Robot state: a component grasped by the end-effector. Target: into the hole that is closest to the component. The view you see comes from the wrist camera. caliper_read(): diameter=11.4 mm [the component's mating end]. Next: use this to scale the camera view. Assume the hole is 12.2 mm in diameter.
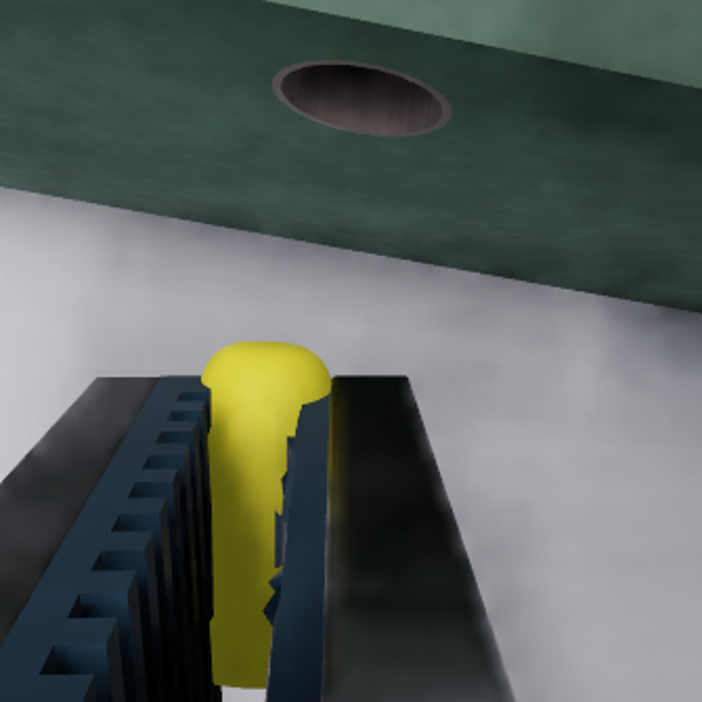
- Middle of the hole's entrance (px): [361, 101]
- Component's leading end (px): [268, 342]
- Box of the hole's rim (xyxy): [281, 64, 442, 133]
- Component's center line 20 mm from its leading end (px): [258, 602]
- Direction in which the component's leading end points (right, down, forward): [0.06, -0.98, -0.18]
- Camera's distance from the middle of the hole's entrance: 7.7 cm
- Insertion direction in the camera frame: [0.16, -0.99, 0.05]
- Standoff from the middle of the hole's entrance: 19.1 mm
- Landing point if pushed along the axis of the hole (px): [310, 89]
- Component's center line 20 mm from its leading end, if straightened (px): [223, 614]
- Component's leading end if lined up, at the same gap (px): [321, 352]

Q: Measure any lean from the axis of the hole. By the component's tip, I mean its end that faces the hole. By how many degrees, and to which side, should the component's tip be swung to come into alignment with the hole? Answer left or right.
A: 7 degrees, right

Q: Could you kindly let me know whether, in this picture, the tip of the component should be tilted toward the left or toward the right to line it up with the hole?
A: The tip should be tilted toward the right.

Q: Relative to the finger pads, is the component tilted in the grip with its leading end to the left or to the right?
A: Right

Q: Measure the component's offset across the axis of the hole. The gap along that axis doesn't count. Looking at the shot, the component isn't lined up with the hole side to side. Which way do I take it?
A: Right

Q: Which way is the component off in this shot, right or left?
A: It's off to the left.

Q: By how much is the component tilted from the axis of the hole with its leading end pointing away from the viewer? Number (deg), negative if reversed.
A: -13

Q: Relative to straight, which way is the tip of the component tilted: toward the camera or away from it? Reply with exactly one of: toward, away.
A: toward
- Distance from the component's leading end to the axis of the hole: 3.9 mm
